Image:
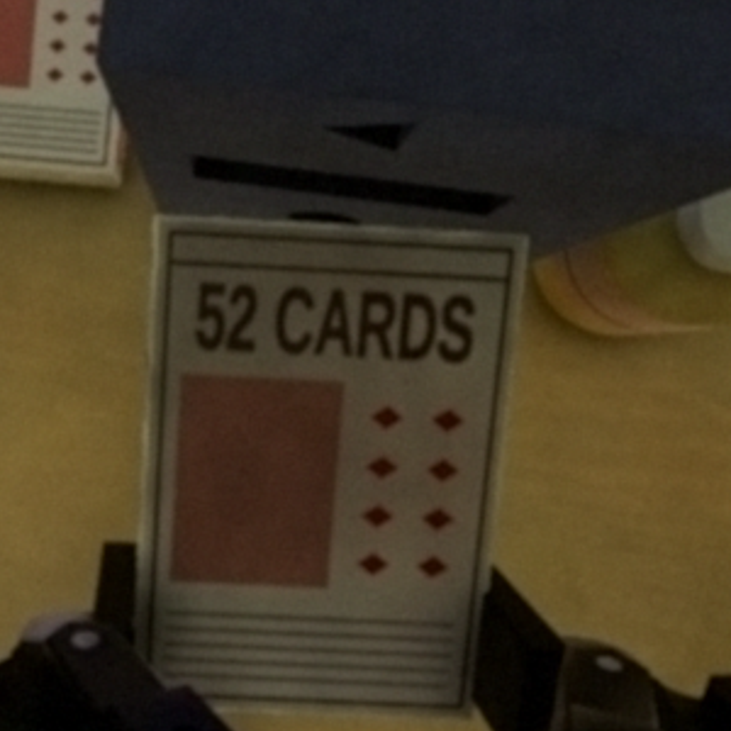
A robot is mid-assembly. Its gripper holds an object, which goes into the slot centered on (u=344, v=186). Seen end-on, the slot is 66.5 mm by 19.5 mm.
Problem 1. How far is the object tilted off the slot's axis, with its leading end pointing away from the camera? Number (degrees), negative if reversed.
-4

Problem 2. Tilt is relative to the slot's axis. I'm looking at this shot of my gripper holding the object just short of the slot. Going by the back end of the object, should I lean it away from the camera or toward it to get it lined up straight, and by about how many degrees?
Toward the camera, 4°

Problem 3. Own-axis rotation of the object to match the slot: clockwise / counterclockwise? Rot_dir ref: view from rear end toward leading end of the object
counterclockwise

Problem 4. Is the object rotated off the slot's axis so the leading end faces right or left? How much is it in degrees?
left, 5°

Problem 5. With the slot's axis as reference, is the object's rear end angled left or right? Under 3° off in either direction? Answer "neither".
right

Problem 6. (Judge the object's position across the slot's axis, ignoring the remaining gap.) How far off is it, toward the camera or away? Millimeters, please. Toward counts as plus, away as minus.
+27.6 mm

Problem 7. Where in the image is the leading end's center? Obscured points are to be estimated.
(331, 230)

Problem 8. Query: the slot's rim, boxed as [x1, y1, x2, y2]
[189, 154, 518, 216]

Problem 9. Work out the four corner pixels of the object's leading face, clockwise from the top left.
(153, 213), (531, 234), (487, 244), (153, 226)

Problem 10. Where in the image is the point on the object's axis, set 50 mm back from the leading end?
(310, 497)

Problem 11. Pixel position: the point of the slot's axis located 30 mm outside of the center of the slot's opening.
(322, 326)

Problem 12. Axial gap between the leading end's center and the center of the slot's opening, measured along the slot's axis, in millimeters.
14.6 mm

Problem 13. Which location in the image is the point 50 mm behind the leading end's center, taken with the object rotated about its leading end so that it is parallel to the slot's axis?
(288, 497)

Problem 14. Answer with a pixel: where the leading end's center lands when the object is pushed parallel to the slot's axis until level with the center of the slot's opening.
(344, 148)
